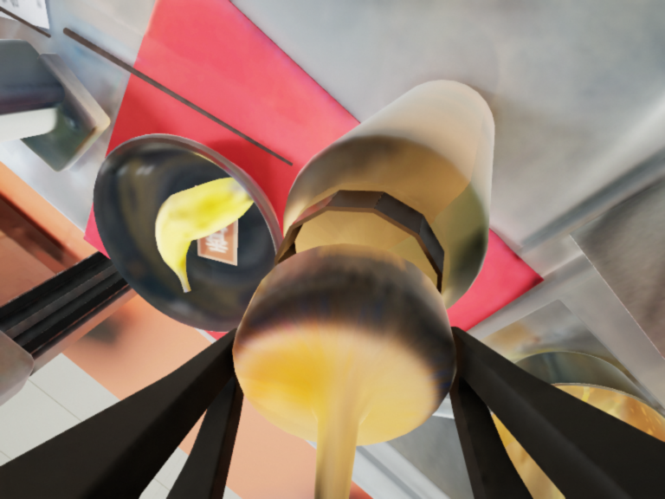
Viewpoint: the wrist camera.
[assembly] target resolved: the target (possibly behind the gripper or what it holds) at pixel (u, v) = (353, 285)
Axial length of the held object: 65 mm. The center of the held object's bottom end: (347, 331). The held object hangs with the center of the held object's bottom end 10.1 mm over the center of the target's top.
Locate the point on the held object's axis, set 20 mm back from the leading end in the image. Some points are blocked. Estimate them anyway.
(347, 381)
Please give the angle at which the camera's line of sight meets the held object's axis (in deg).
41
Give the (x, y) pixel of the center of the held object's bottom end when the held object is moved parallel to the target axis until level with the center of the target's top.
(355, 311)
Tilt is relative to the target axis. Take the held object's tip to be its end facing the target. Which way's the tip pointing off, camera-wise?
Away from the camera.
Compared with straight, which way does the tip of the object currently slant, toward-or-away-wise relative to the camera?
Away from the camera
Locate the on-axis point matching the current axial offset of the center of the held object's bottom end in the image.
(345, 304)
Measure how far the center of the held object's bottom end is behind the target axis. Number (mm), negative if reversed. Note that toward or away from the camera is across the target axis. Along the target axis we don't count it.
10
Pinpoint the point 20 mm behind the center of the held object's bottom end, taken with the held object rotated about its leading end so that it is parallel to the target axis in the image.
(328, 379)
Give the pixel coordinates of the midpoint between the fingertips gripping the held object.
(345, 342)
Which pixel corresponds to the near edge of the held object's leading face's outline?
(381, 247)
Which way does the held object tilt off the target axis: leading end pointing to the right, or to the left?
left
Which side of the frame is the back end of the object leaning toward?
Right
